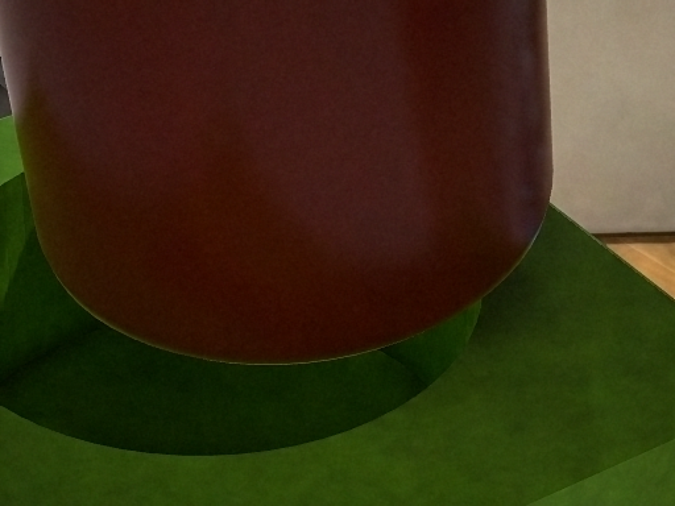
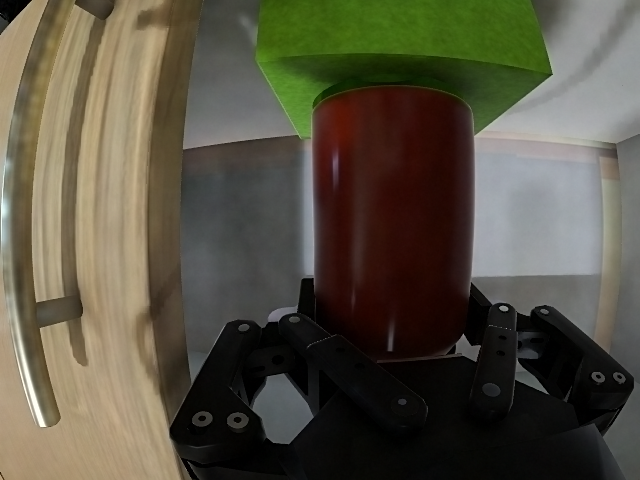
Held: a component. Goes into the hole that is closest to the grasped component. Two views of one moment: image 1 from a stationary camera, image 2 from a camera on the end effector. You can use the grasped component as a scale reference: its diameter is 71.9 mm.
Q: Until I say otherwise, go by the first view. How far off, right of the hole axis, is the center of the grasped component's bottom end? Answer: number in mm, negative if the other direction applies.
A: 12.5
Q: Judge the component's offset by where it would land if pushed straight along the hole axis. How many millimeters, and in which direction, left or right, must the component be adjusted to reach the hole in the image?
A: 12.5 mm, left
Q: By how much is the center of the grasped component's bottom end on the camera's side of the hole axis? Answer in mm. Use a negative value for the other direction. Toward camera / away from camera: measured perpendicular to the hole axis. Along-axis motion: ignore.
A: -8.7
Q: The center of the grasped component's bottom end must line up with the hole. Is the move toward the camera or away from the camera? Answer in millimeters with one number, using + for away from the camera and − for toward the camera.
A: -8.7
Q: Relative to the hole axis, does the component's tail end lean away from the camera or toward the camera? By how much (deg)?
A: 4 deg toward
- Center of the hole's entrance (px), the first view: (206, 278)
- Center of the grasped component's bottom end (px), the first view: (296, 208)
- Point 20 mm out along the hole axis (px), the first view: (204, 157)
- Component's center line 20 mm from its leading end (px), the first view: (282, 92)
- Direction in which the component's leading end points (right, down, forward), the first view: [0.08, 0.77, 0.63]
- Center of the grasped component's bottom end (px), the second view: (391, 107)
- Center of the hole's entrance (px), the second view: (389, 108)
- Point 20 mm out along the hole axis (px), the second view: (391, 146)
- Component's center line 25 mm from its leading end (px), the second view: (393, 162)
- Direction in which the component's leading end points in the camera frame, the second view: [-0.01, -0.99, -0.15]
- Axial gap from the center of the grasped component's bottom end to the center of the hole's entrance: 5.6 mm
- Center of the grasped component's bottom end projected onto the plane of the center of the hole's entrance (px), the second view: (391, 96)
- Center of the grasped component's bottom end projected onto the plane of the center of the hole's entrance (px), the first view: (295, 241)
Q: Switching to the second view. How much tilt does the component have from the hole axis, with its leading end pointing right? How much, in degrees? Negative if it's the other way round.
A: 1
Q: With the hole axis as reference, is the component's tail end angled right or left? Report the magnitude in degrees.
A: 1 deg left
